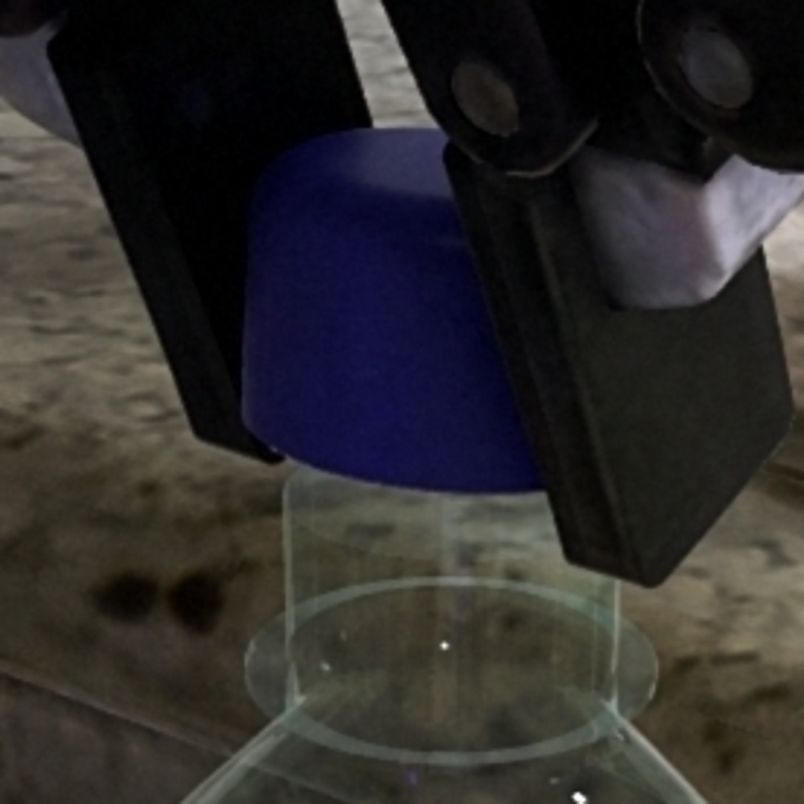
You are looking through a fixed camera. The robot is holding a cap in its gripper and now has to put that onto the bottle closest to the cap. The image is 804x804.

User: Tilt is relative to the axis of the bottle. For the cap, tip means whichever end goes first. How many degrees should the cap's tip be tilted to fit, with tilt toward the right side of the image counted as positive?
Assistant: 2°

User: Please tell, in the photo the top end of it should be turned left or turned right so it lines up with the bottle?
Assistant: left

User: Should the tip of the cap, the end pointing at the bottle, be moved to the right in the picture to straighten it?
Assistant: Yes

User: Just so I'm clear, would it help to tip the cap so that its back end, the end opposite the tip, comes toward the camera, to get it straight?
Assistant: Yes
